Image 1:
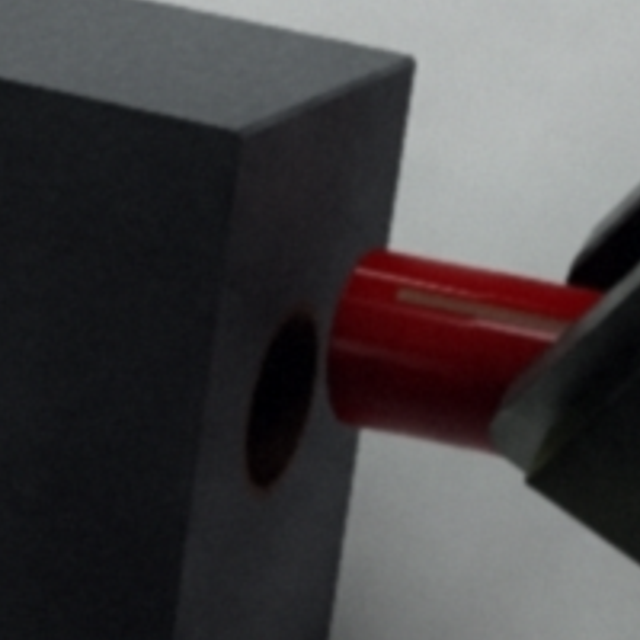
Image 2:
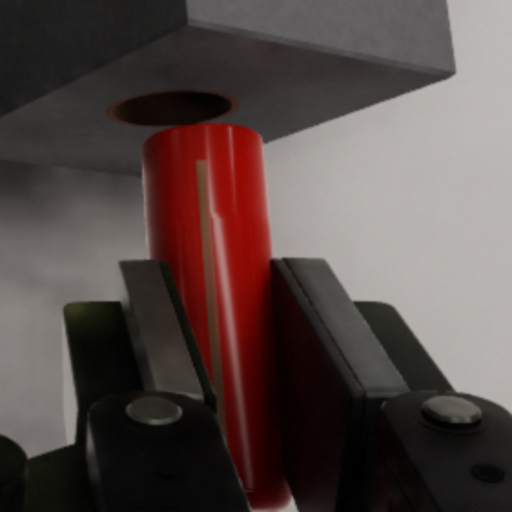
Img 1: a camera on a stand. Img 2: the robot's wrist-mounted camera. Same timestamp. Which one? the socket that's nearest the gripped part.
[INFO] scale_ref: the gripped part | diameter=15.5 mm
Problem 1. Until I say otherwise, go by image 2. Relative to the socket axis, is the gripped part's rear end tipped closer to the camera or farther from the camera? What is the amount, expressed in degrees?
4° closer
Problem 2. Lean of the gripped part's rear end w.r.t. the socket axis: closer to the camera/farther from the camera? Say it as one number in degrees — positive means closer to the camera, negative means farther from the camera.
4
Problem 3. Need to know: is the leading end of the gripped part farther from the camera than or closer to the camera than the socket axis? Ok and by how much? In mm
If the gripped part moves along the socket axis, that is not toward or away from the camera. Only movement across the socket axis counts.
7.5 mm closer
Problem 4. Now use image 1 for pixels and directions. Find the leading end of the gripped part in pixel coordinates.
(360, 336)
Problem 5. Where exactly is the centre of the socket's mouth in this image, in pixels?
(282, 399)
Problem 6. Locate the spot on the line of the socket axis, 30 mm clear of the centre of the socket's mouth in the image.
(606, 481)
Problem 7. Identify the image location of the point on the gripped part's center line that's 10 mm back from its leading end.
(468, 358)
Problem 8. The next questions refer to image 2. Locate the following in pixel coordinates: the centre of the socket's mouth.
(172, 109)
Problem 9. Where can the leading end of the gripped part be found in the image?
(201, 142)
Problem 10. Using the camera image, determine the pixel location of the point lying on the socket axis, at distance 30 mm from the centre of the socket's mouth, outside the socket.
(187, 330)
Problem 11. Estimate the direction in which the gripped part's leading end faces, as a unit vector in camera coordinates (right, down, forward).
[-0.01, -0.93, 0.36]
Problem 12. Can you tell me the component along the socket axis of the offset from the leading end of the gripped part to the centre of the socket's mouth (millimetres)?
7.0
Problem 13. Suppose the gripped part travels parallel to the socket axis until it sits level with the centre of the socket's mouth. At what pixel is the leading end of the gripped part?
(197, 91)
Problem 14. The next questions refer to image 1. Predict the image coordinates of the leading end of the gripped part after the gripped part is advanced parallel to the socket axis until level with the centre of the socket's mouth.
(286, 318)
